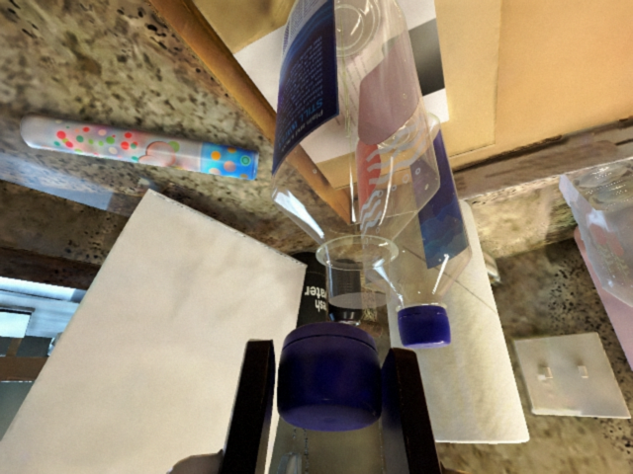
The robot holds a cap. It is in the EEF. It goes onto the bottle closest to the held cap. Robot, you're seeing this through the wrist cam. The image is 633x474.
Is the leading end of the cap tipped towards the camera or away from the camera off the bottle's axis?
away
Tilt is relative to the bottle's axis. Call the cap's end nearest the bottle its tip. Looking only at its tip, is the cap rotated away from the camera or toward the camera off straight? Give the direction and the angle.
Away from the camera, 19.1°
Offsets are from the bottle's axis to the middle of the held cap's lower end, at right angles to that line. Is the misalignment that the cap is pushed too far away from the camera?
No
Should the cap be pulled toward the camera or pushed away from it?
pushed
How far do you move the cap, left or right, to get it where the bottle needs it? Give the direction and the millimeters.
11.0 mm right
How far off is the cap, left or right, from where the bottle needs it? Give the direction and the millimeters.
11.0 mm left
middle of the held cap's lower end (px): (329, 344)
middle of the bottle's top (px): (359, 301)
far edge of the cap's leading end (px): (331, 363)
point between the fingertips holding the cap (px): (331, 355)
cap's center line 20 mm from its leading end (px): (328, 412)
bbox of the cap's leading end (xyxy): [283, 320, 375, 363]
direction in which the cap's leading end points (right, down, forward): [0.03, -0.70, 0.71]
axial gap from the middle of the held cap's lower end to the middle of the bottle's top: 15.7 mm
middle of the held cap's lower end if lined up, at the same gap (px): (362, 346)
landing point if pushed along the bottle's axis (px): (328, 296)
